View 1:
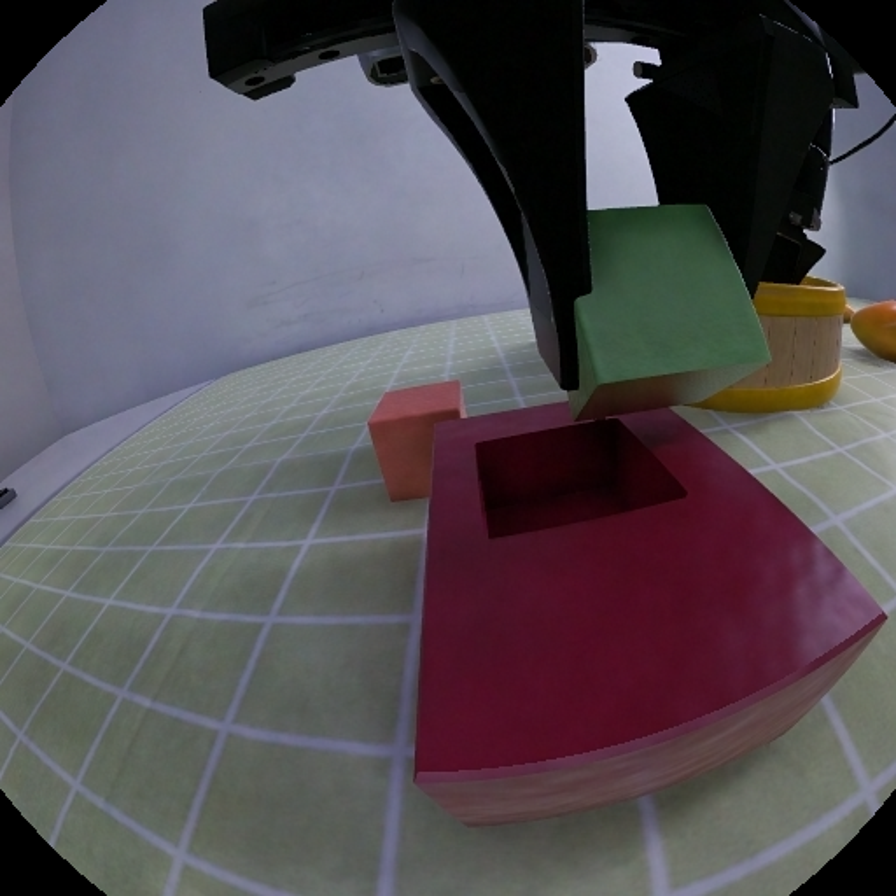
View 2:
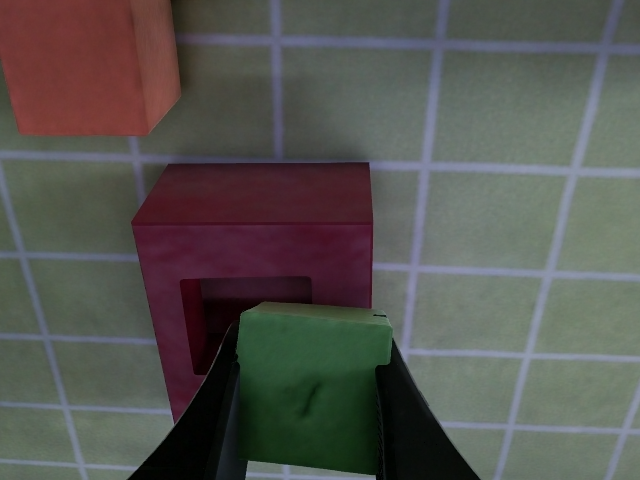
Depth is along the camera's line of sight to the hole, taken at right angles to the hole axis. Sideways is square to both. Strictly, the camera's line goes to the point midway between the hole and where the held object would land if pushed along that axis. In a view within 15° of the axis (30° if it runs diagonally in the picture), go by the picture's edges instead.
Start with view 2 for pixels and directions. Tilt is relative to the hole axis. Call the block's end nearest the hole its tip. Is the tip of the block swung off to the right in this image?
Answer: Yes.
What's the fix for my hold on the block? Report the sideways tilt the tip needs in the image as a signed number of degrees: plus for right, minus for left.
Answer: -5°
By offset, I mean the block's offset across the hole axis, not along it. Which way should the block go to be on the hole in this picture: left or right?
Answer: left
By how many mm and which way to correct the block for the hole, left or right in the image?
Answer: 20.9 mm left
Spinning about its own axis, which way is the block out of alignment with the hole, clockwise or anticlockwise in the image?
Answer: It's out clockwise.
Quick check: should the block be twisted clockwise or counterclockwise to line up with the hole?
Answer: counterclockwise
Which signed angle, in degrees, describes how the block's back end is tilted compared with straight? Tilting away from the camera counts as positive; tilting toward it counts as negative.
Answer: -34°
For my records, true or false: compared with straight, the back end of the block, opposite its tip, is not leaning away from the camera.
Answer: True
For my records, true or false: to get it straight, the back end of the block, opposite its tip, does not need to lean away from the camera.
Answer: False
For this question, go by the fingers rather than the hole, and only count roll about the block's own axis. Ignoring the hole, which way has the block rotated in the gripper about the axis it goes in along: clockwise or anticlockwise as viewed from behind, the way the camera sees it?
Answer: clockwise
